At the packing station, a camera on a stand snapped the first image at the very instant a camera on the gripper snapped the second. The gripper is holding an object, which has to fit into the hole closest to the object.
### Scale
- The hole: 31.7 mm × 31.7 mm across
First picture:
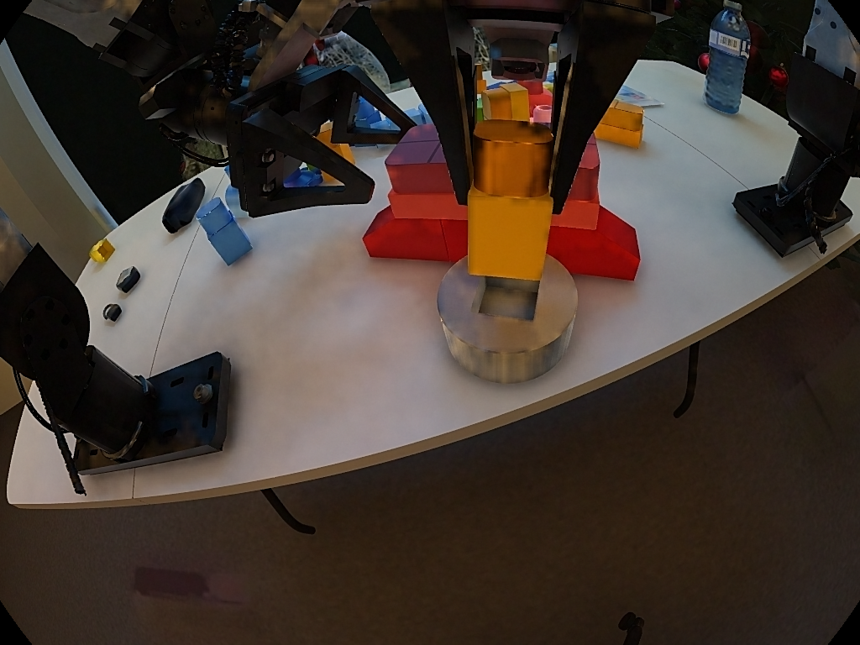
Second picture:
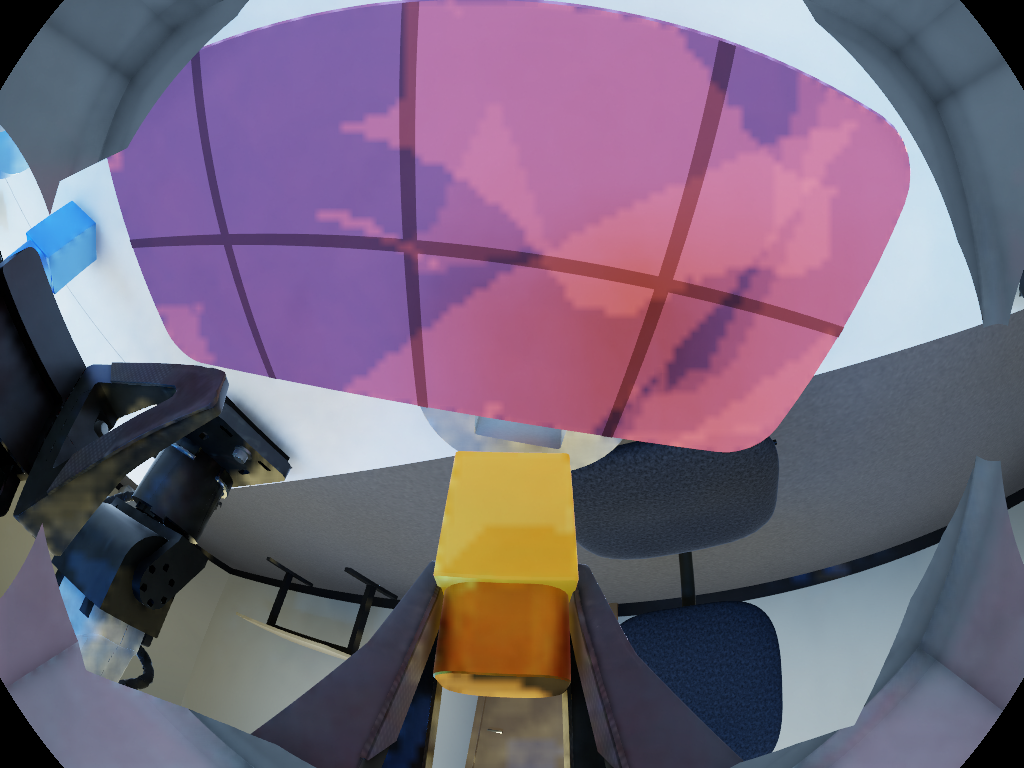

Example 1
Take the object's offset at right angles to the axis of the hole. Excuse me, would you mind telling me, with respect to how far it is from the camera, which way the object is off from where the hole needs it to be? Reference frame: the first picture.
Too near the camera
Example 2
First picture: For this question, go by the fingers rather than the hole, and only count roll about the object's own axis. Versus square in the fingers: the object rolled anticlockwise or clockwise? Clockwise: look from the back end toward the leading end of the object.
anticlockwise
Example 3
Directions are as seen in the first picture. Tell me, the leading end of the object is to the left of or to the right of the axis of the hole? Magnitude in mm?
0 mm
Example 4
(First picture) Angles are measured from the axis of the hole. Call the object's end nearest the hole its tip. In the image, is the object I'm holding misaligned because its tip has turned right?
No
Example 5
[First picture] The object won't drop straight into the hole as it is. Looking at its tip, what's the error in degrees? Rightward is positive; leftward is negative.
-6°
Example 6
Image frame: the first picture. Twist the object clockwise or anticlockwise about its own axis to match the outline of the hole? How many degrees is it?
8° clockwise
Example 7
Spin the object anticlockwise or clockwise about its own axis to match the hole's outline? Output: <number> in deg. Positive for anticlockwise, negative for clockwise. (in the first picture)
-8
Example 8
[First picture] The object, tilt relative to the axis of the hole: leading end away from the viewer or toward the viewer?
toward
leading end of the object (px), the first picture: (505, 255)
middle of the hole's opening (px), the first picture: (507, 291)
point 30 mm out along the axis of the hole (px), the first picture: (504, 248)
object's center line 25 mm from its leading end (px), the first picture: (509, 207)
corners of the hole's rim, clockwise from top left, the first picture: (483, 266), (541, 273), (533, 320), (469, 311)
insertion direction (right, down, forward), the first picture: [0.20, 0.58, 0.79]
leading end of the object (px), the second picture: (512, 487)
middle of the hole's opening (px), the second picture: (522, 413)
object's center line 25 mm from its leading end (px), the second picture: (509, 562)
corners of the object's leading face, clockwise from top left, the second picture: (454, 449), (570, 452), (561, 517), (465, 515)
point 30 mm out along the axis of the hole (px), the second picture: (509, 490)
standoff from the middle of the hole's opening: 28 mm
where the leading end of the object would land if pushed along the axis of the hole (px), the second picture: (524, 418)
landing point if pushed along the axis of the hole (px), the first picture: (507, 295)
